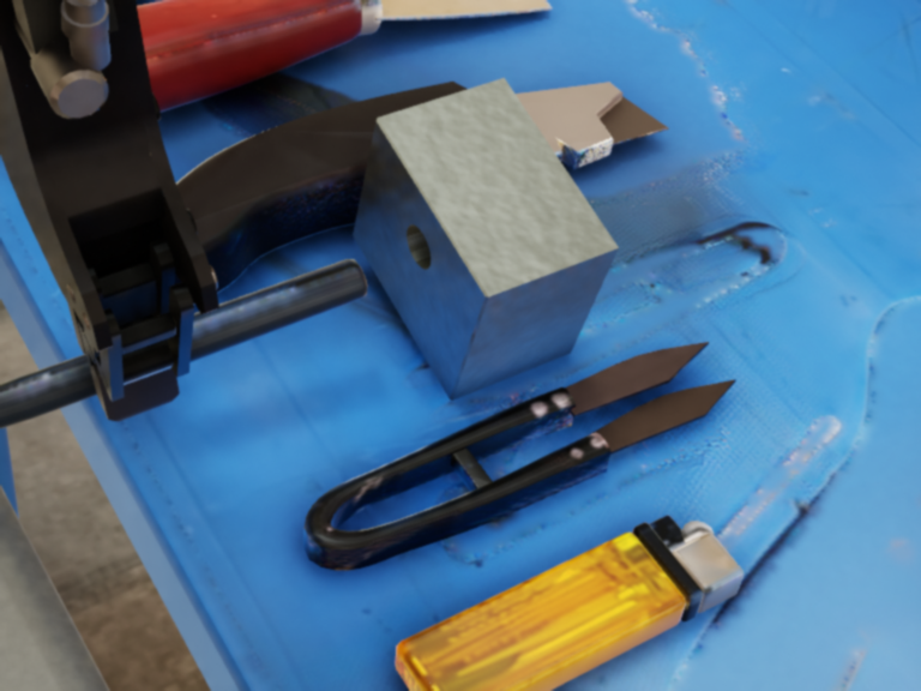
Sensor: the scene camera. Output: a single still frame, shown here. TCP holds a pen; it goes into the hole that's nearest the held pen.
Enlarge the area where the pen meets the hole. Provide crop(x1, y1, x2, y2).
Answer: crop(210, 190, 470, 450)
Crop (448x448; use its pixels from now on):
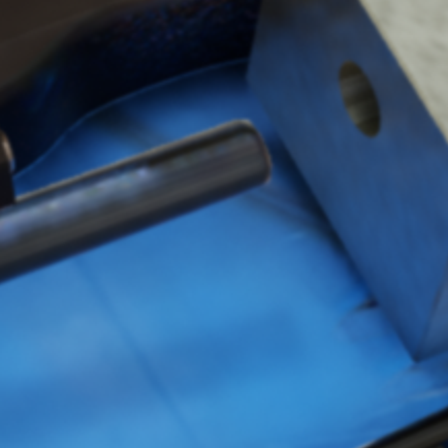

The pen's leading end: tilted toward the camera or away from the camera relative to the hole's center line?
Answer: Toward

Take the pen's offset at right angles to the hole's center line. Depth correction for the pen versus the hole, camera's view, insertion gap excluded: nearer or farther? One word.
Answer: nearer
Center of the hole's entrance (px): [359, 99]
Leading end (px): [261, 150]
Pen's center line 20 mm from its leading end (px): [134, 196]
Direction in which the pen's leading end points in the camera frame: [0.90, -0.34, 0.26]
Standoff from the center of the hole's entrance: 14 mm
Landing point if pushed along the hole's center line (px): [346, 119]
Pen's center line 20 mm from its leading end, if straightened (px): [138, 194]
